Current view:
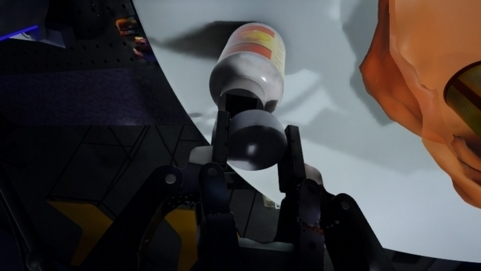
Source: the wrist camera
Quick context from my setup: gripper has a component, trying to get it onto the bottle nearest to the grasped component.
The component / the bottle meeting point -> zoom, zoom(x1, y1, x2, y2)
zoom(190, 40, 320, 170)
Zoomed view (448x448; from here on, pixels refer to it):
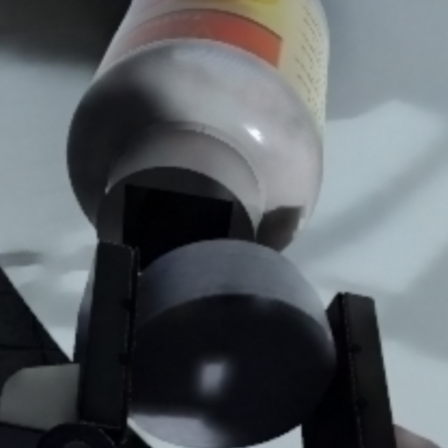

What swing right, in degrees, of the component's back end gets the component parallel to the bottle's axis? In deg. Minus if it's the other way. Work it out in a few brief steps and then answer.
Leading end at (217, 317)
10 mm back along its center line: (222, 354)
If it were straight, that would be at (210, 353)
The difference has a component of 11.4 px right
At about 5.53 px/mm, that's 11.4 / 5.53 = 2.1 mm
Its back end leans asin(2.1 / 10) = 12° that way, so its leading end points left
=> -12

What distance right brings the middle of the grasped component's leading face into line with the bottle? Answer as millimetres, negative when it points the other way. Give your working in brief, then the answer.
Leading end at (217, 317), bottle at (174, 237)
Gap along the axis ≈ 14.2 mm
Pushed straight on, it lands at (225, 271)
Its miss has a component of 57.6 px right
Scale that way ≈ 4.99 px/mm
Offset = 57.6 / 4.99 = 11.5 mm
=> -11.5

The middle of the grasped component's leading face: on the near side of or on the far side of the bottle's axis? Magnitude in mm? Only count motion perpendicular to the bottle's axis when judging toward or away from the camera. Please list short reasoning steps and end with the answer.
Leading end at (217, 317), bottle at (174, 237)
Gap along the axis ≈ 14.2 mm
Pushed straight on, it lands at (225, 271)
Its miss has a component of 21.8 px to the far side
Scale that way ≈ 3.98 px/mm
Offset = 21.8 / 3.98 = 5.5 mm
=> Far side, 5.5 mm

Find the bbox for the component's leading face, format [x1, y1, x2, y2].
[122, 239, 312, 383]

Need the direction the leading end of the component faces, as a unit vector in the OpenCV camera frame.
[-0.05, -0.67, 0.74]

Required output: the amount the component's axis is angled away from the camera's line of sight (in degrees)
42 deg
